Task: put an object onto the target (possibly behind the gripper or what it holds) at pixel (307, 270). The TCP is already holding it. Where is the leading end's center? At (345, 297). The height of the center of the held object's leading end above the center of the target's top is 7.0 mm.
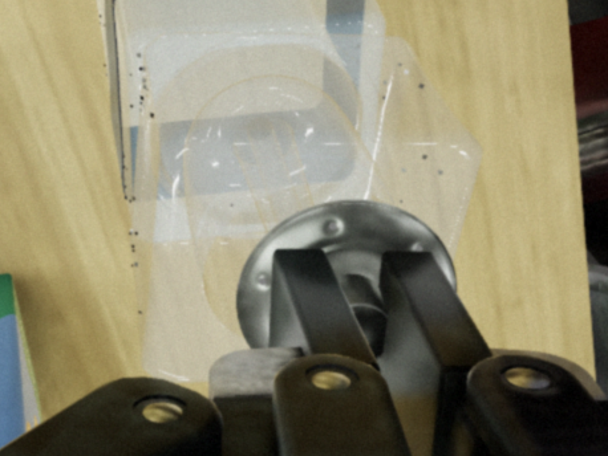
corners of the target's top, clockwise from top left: (165, 139), (490, 140), (426, 380), (142, 388)
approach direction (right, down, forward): [-0.12, -0.54, 0.83]
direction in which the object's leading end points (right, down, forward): [-0.02, -0.41, 0.91]
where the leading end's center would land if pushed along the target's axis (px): (334, 266)
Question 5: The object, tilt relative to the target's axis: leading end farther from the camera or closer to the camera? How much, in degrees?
farther, 10°
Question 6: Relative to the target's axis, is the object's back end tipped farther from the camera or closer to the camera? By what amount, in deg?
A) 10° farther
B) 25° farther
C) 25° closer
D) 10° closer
D
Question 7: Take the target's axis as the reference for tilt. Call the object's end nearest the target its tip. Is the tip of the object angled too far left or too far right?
Too far right
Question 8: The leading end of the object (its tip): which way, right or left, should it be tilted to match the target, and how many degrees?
Left, 2°
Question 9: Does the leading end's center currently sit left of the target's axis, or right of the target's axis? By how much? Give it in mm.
right, 4.0 mm
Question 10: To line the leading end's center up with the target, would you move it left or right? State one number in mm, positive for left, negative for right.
+4.0
